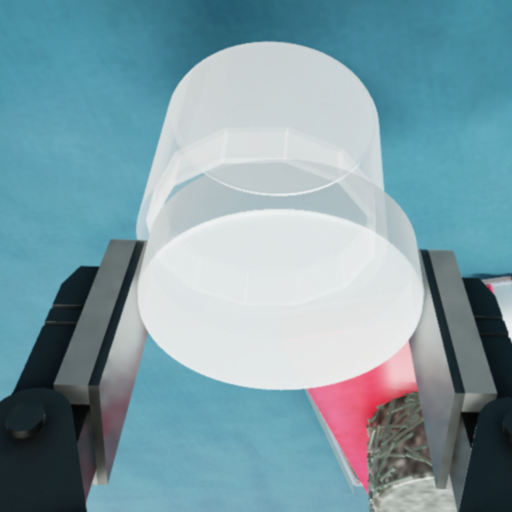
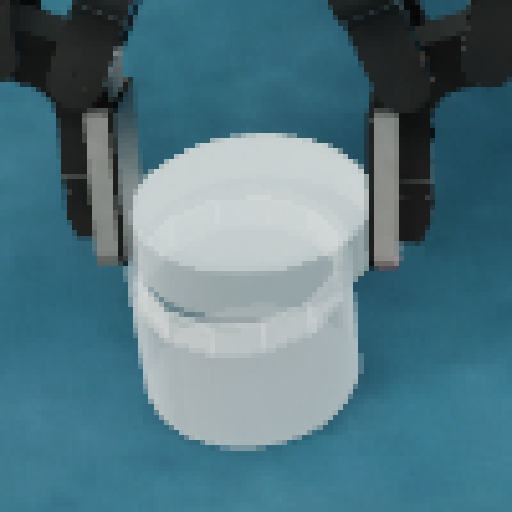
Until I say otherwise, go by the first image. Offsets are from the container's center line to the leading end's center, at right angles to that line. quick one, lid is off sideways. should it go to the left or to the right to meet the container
to the left

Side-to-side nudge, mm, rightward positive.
-4 mm

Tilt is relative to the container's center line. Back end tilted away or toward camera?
toward

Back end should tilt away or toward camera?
away
